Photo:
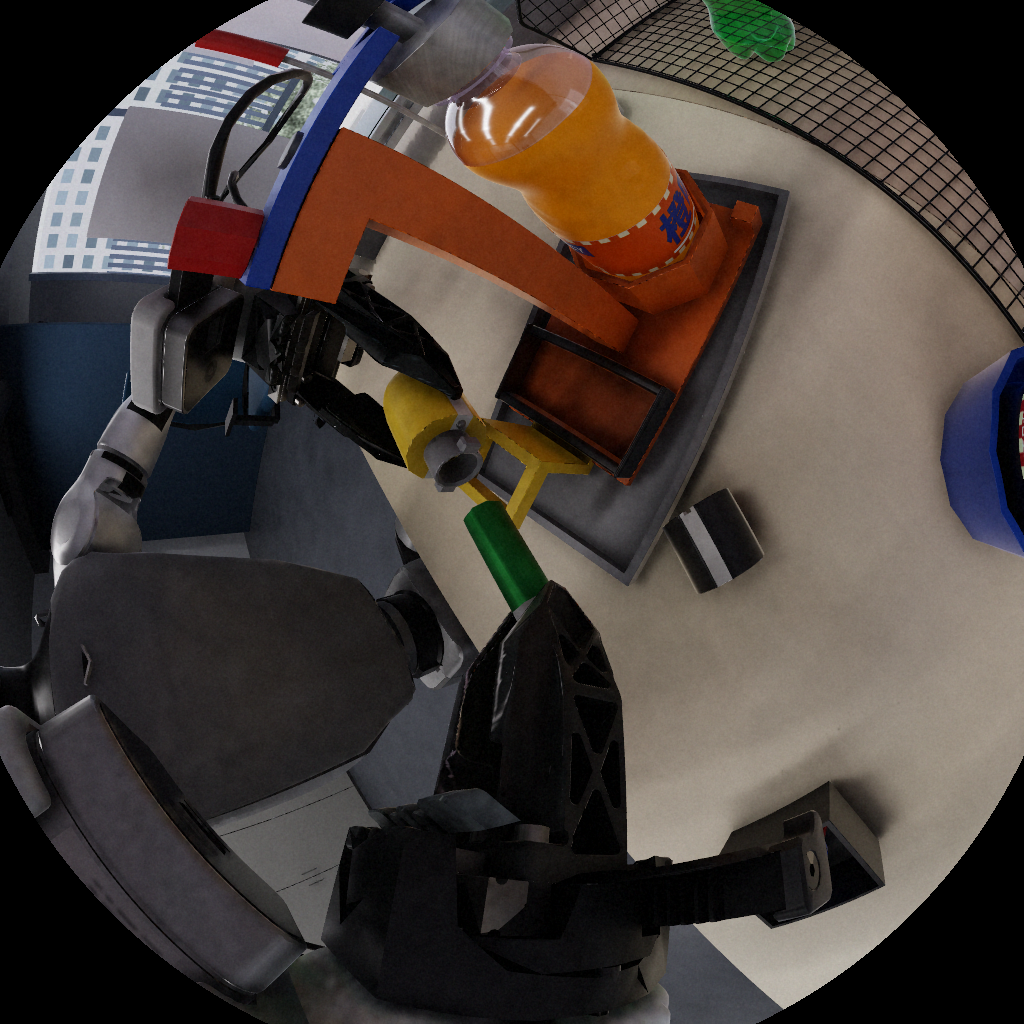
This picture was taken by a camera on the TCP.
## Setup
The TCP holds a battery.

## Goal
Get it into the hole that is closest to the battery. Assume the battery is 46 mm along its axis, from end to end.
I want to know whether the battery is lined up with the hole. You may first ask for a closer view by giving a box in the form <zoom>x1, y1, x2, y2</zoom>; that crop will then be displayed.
<zoom>370, 400, 620, 650</zoom>
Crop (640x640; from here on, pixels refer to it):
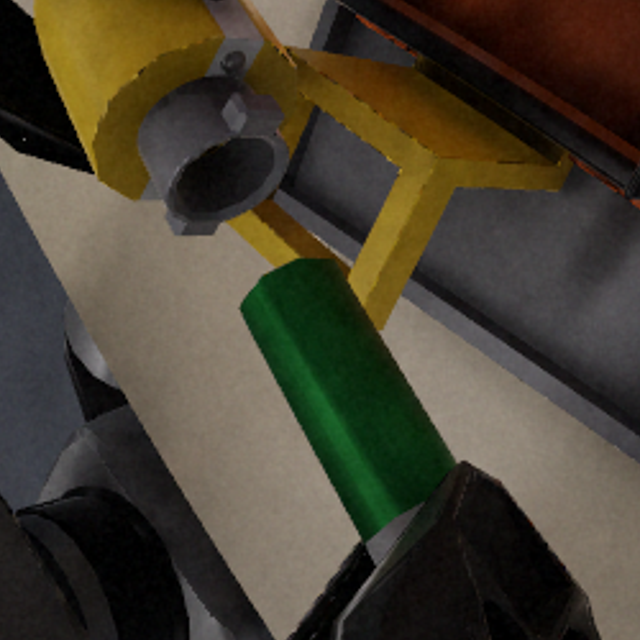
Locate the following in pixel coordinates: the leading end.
(287, 288)
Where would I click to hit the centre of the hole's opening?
(228, 180)
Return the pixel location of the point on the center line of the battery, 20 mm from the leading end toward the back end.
(357, 412)
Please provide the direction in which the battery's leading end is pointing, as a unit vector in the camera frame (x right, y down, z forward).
[-0.46, -0.76, 0.45]
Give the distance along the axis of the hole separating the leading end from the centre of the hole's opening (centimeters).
2.23
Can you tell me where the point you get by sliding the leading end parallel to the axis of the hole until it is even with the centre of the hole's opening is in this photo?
(220, 170)
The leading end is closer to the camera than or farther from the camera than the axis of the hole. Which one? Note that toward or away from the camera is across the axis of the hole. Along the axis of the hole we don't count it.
closer
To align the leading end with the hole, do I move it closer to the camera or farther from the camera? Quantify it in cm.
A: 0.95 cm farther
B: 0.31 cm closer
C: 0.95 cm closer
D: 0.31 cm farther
D
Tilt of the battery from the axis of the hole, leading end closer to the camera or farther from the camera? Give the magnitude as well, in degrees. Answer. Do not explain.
0°
